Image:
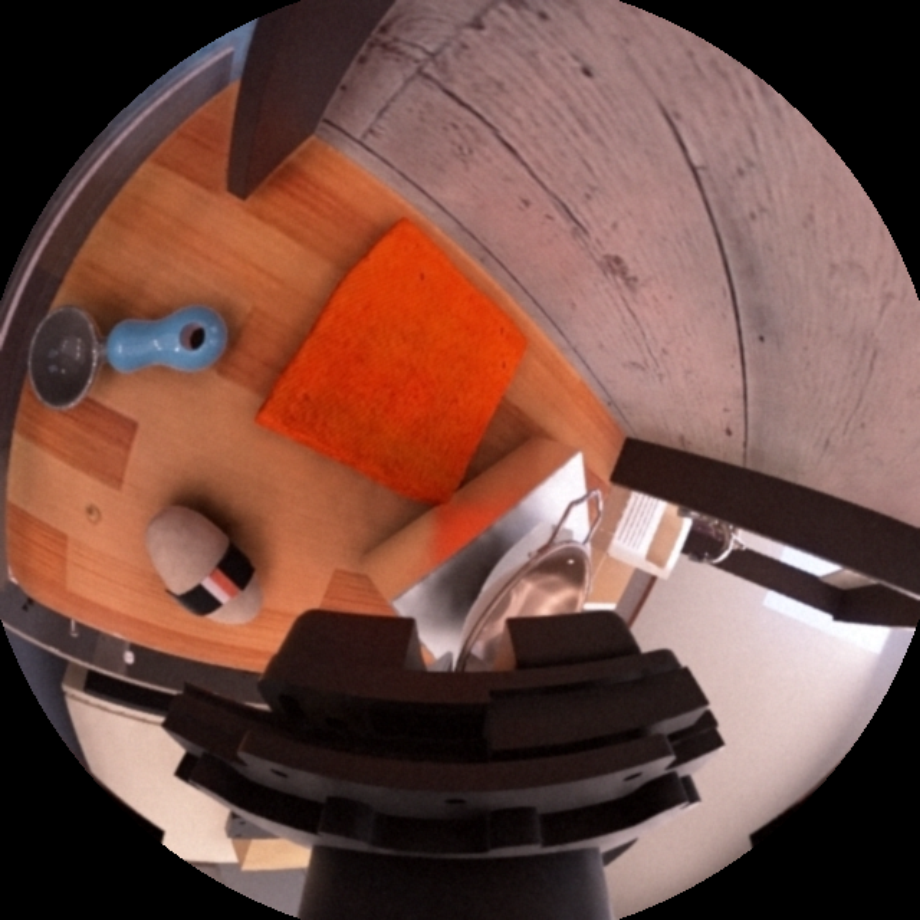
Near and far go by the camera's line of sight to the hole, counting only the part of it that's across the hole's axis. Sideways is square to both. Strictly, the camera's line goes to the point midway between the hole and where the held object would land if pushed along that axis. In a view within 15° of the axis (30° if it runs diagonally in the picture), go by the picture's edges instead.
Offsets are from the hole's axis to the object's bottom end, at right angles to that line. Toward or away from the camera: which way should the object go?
Away from the camera

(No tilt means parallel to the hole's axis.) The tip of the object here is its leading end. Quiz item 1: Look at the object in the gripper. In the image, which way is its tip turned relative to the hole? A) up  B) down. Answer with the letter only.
B

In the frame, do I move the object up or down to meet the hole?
up

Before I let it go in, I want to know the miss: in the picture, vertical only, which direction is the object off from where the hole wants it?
Down

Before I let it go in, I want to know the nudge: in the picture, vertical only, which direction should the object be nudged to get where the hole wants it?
Up
